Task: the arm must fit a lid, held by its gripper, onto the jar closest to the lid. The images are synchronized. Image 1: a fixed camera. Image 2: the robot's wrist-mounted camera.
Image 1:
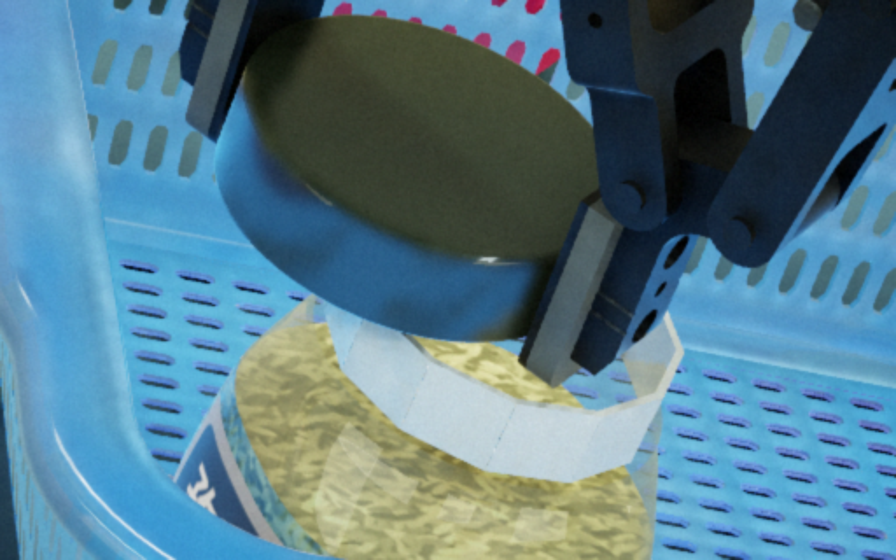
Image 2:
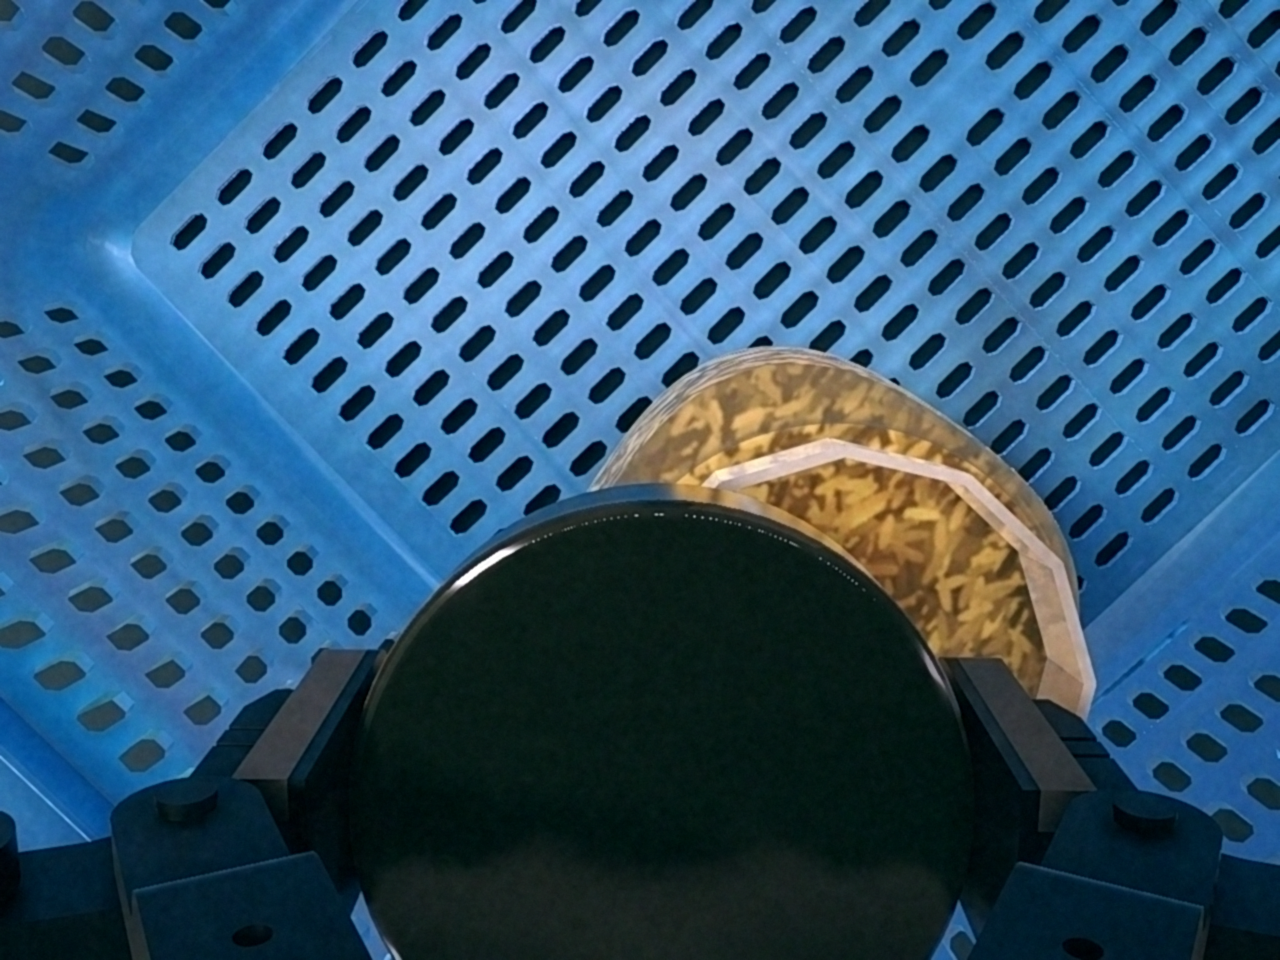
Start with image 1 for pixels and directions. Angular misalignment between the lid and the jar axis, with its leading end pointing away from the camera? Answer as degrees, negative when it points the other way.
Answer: 1
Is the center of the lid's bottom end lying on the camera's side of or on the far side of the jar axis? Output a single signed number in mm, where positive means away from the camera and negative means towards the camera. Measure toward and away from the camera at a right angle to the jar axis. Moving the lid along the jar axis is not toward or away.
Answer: 1.3
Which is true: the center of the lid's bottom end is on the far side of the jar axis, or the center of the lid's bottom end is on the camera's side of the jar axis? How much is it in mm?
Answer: 1.3 mm to the far side
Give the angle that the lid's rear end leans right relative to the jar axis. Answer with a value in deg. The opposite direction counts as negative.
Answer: 0
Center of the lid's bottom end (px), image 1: (400,216)
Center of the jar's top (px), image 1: (519,299)
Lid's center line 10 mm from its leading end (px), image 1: (420,168)
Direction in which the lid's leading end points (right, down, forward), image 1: [-0.34, 0.76, 0.55]
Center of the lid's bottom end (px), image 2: (659,759)
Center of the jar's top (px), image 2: (849,691)
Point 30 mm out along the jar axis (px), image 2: (896,770)
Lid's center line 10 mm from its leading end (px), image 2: (660,789)
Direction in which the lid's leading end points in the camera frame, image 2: [0.01, -0.11, 0.99]
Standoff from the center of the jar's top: 4.3 mm
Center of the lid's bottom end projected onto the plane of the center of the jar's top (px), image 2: (659,748)
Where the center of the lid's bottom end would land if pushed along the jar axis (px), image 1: (391,236)
